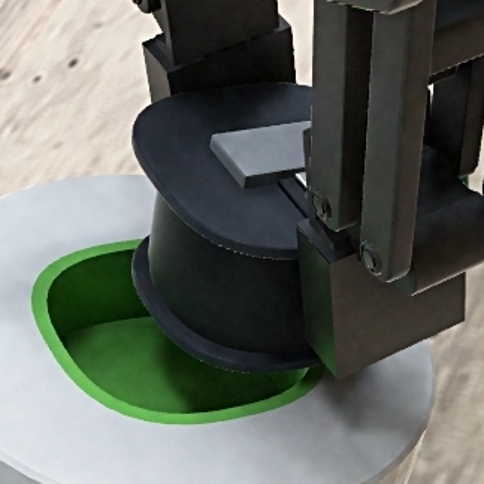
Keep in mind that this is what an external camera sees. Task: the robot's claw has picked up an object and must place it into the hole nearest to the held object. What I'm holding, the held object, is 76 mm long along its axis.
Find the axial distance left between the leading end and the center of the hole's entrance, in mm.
3.1 mm

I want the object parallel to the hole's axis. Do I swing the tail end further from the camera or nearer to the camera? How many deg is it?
further, 1°

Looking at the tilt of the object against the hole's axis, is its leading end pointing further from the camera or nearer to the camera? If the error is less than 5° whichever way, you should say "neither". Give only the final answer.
neither

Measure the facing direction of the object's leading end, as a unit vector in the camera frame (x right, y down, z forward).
[-0.19, 0.80, 0.57]

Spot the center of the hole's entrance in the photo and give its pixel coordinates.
(180, 324)

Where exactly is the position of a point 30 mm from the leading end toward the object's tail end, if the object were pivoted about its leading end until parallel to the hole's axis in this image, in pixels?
(303, 101)

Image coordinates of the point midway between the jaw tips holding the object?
(302, 225)

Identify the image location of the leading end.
(255, 293)

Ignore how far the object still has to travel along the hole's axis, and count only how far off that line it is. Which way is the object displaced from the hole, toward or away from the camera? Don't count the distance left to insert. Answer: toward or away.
away

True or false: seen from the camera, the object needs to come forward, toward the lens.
True

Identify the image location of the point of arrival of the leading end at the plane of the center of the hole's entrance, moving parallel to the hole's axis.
(251, 311)

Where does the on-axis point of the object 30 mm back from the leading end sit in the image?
(296, 101)

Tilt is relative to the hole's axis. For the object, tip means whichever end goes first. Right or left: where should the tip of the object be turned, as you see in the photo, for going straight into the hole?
left

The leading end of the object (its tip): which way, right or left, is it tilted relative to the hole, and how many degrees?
Right, 2°
